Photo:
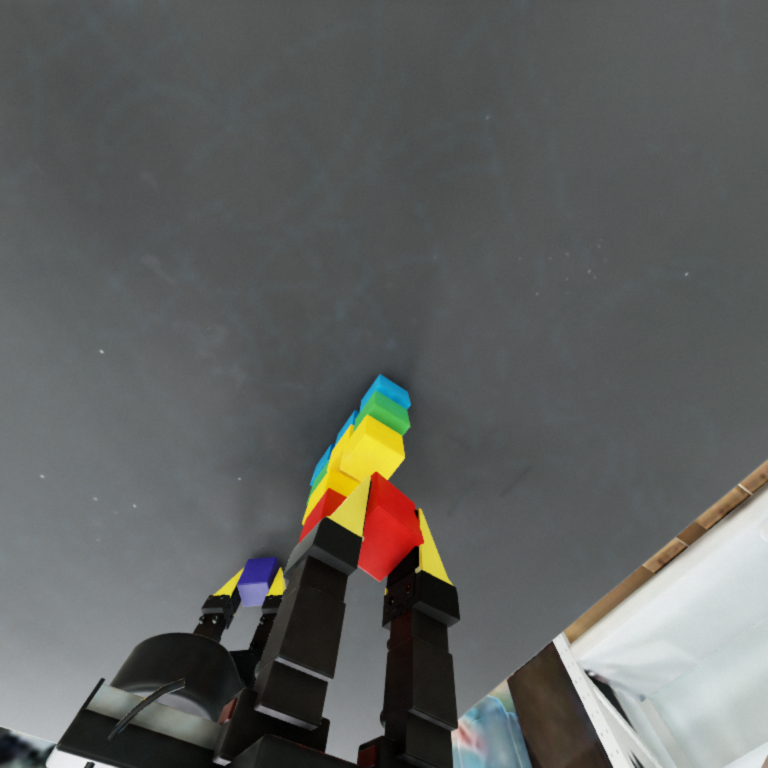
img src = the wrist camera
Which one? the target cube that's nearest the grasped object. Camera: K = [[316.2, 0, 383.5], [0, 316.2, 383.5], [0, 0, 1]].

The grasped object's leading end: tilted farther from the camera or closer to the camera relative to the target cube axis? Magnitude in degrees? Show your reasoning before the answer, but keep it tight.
If it were straight, the grasped object would be seen about 39° from end-on
It's seen about 36° from end-on
Its back end leans 39 - 36 = 3° closer to the camera, so its leading end points farther from the camera
Answer: farther, 3 deg
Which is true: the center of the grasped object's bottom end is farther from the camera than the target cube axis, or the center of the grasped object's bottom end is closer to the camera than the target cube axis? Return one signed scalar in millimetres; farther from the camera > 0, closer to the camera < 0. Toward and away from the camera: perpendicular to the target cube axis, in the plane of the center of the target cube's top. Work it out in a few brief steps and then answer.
Leading end at [376, 504], target cube at [372, 463]
Gap along the axis ≈ 28.2 mm
Pushed straight on, it lands at [376, 474]
Its miss has a component of 10.5 px farther from the camera
Scale that way ≈ 1.39 px/mm
Offset = 10.5 / 1.39 = 7.6 mm
Answer: 7.6
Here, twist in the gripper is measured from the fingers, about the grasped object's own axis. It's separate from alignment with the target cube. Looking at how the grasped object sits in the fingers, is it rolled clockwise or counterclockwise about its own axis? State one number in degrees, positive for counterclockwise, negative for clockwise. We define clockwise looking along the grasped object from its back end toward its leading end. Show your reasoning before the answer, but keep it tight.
Across its leading end, its midline runs from [357, 522] to [395, 486]
Square in the fingers, that would run from [360, 524] to [392, 484]
So it's rolled about 10° clockwise
Answer: -10
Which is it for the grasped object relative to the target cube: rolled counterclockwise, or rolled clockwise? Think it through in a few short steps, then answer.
Across its leading end, its midline runs from [357, 522] to [395, 486]
Matched to the target cube, that would run from [361, 524] to [391, 483]
So it's rolled about 11° clockwise
Answer: clockwise
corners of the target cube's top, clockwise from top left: [365, 433], [406, 457], [378, 492], [338, 469]
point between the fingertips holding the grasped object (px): [382, 504]
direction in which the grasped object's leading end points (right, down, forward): [-0.07, -0.26, 0.96]
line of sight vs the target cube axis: 32 deg
